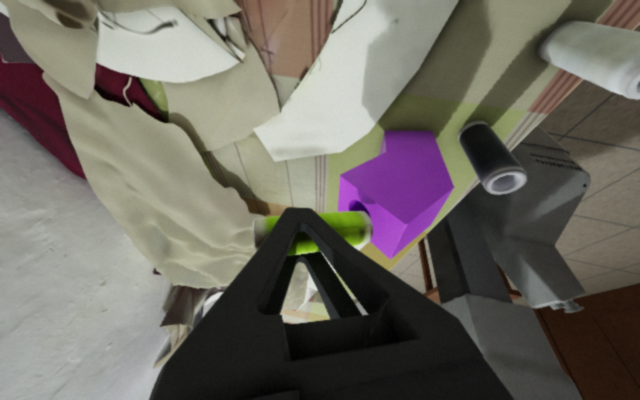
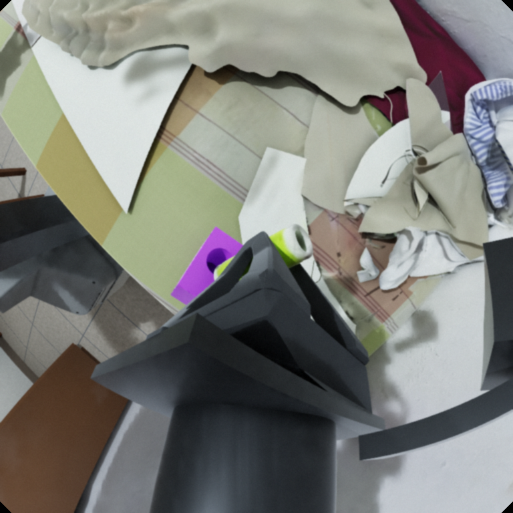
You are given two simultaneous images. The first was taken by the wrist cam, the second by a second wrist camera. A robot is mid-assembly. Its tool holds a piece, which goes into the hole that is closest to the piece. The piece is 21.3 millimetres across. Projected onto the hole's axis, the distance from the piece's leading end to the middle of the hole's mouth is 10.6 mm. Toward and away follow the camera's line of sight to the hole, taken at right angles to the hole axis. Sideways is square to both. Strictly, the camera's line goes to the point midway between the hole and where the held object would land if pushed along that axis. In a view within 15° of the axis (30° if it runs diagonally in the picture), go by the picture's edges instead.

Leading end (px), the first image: (363,227)
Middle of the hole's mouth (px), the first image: (359,213)
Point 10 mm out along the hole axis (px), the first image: (348,220)
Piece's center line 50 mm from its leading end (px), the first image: (284,235)
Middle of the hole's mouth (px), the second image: (220,262)
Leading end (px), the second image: (224,279)
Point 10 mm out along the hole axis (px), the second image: (225,258)
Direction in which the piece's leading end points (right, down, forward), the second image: [-0.73, 0.37, 0.58]
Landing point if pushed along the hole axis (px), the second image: (220,282)
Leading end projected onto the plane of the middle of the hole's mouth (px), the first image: (375,219)

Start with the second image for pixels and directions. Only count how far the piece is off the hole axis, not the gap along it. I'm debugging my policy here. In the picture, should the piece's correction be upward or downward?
Upward

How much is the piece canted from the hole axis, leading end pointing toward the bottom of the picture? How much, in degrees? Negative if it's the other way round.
9.8

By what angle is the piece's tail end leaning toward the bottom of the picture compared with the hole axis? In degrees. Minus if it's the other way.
-9.8

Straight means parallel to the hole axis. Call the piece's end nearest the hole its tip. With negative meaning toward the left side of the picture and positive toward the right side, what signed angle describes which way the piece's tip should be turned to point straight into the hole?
+21.6°

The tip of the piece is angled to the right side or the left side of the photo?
It is angled to the left side.
